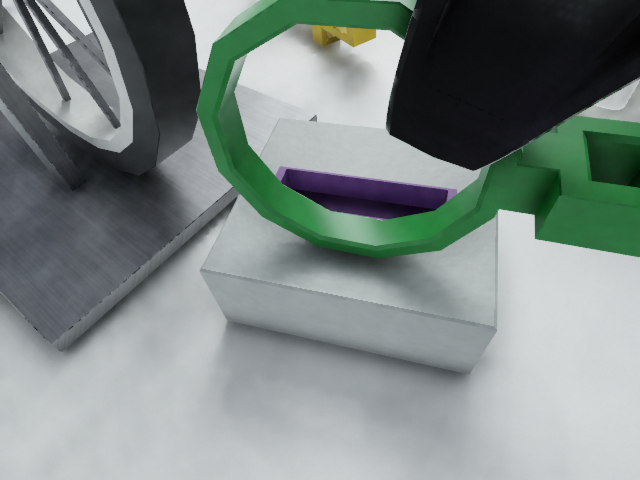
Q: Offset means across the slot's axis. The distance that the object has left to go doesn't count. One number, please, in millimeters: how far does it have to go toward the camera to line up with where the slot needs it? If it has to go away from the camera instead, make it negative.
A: -21.2 mm

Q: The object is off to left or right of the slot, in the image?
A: Left

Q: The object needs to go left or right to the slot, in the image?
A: Right

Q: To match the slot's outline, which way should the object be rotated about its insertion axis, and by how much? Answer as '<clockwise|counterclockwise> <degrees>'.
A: counterclockwise 1.6
